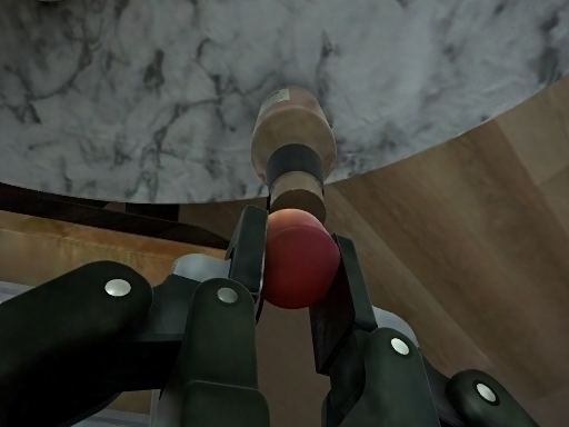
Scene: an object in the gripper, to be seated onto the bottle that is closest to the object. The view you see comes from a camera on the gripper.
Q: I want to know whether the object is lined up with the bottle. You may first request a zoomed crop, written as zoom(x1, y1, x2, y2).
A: zoom(170, 120, 360, 310)
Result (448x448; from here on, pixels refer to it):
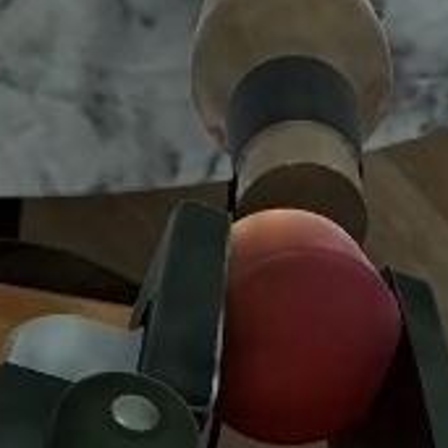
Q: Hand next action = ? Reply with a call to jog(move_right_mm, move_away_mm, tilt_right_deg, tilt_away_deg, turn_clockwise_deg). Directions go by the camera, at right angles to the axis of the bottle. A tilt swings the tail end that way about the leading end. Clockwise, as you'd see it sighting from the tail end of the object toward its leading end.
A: jog(3.7, 0.2, -7, 10, 0)
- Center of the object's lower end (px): [279, 297]
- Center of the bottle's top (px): [301, 223]
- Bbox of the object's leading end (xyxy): [187, 207, 369, 381]
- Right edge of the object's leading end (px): [370, 288]
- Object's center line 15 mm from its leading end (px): [296, 340]
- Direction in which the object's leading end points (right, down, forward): [-0.12, -0.26, 0.96]
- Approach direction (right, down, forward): [0.00, -0.44, 0.90]
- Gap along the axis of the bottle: 22.4 mm
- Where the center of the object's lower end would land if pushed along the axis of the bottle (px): [278, 223]
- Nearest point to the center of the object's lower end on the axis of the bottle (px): [307, 297]
